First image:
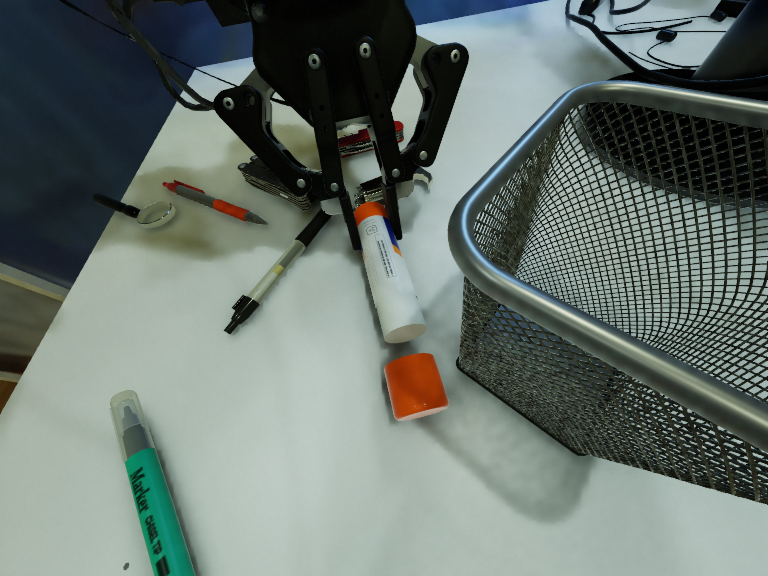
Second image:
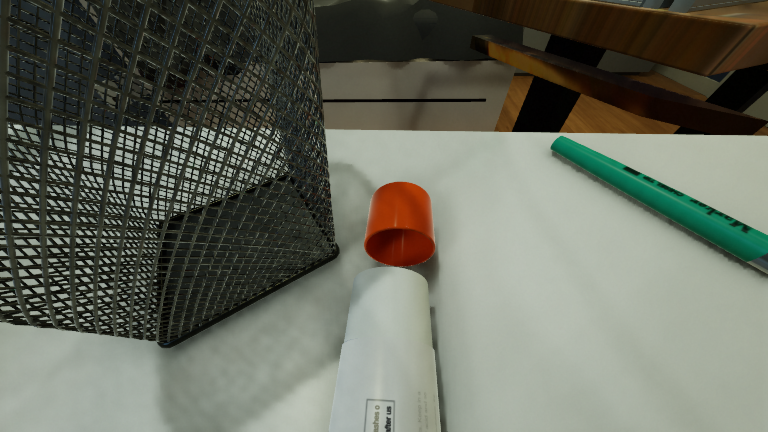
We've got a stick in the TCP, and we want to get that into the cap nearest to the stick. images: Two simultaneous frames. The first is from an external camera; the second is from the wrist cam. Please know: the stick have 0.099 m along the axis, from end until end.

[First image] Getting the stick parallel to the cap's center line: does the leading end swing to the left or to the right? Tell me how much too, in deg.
Left, 0.8°
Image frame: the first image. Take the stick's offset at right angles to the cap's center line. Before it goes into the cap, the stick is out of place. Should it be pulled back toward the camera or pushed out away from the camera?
Pushed out
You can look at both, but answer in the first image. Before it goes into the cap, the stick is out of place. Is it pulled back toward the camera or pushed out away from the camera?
Pulled back
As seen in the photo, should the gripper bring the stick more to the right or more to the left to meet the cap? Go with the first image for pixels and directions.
It should bring it more to the left.
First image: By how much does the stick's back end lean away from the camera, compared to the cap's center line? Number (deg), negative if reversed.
-1.3
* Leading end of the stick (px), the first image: [405, 334]
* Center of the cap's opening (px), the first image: [408, 363]
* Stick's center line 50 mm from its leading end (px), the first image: [385, 265]
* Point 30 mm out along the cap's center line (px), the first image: [395, 314]
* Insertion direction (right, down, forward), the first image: [0.21, 0.81, -0.54]
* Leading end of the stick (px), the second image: [390, 285]
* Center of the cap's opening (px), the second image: [399, 249]
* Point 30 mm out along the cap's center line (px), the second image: [396, 334]
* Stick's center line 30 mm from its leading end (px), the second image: [385, 399]
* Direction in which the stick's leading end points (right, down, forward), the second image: [0.06, -0.74, 0.67]
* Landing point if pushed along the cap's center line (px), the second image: [392, 246]
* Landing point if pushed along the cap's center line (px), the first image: [413, 361]
